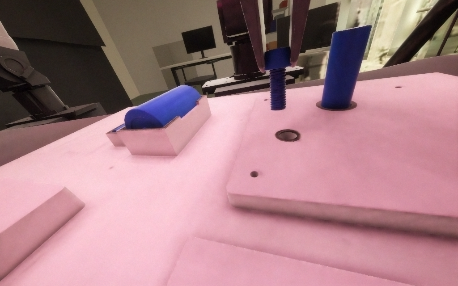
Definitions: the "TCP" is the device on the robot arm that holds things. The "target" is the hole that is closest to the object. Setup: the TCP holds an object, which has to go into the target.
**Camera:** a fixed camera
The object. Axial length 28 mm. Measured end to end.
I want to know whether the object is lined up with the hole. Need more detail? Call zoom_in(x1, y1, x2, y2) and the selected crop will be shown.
zoom_in(210, 20, 360, 170)
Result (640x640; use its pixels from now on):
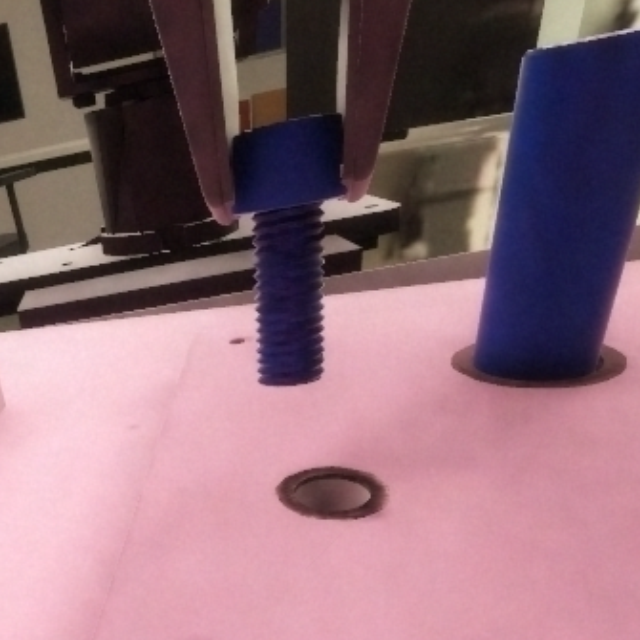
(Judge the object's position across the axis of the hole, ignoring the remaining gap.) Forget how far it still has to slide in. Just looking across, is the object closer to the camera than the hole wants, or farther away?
farther away
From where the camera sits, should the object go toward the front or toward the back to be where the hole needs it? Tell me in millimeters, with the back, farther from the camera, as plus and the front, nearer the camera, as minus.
-10 mm
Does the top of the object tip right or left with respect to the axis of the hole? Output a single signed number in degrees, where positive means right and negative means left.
-1
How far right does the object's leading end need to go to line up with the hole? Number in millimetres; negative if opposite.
5
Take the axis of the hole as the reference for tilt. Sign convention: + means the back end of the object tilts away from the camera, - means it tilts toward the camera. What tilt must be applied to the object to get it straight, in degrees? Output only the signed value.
-8
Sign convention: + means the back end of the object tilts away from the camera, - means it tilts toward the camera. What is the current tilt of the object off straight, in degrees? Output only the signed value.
+8
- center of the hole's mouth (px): [331, 491]
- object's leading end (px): [290, 379]
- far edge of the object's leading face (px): [291, 372]
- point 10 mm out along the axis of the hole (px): [335, 417]
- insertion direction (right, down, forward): [0.18, 0.83, 0.54]
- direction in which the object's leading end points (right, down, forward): [0.16, 0.90, 0.41]
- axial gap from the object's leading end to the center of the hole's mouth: 11 mm
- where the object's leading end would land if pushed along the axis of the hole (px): [290, 454]
